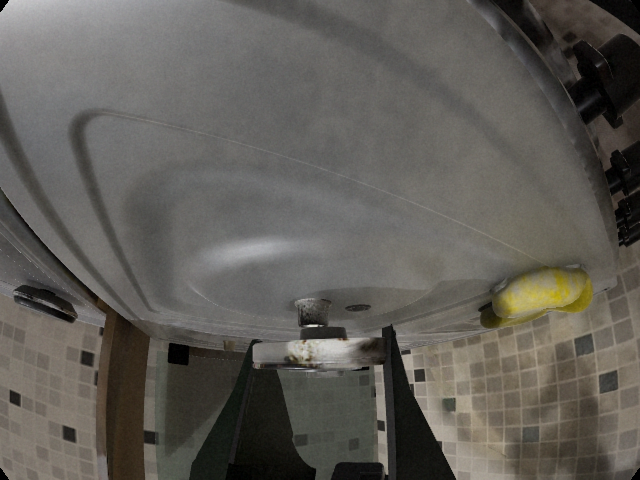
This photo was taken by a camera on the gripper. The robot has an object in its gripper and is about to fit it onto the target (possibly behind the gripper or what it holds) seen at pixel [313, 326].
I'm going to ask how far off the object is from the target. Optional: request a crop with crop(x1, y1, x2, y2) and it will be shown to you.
crop(260, 290, 360, 390)
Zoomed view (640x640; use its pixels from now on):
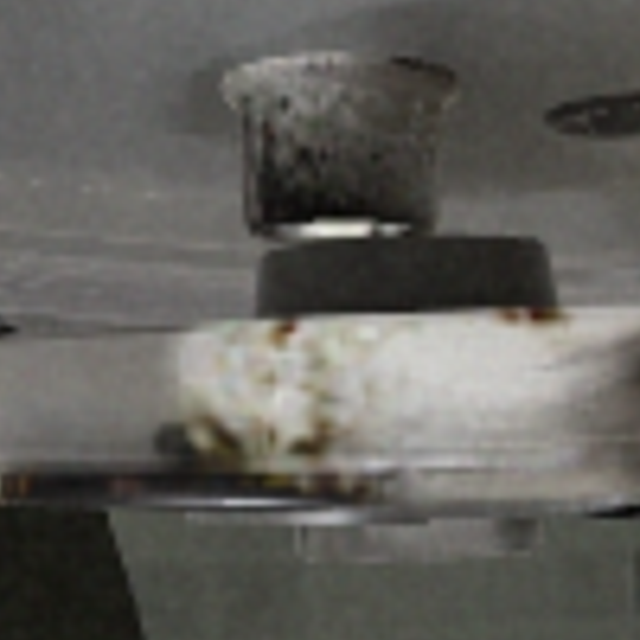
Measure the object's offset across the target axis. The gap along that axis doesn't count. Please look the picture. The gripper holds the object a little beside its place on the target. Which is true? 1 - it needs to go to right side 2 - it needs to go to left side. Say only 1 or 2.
2
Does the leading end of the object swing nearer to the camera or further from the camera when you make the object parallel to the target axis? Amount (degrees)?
further, 1°
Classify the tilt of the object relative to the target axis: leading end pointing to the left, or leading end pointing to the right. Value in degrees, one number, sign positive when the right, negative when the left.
-1
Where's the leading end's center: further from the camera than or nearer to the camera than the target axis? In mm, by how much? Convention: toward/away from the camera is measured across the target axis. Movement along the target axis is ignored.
Hard to tell from this view: probably between 14.0 mm nearer and 0.0 mm. I'd look again from closer, or from another side.
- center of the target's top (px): (343, 233)
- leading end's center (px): (403, 255)
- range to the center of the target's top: 13.7 cm
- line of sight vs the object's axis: 83°
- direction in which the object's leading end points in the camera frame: [-0.04, -0.89, 0.45]
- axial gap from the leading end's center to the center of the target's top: 2.3 mm
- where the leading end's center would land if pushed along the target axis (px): (402, 226)
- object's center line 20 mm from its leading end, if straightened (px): (408, 516)
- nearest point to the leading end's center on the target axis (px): (343, 262)
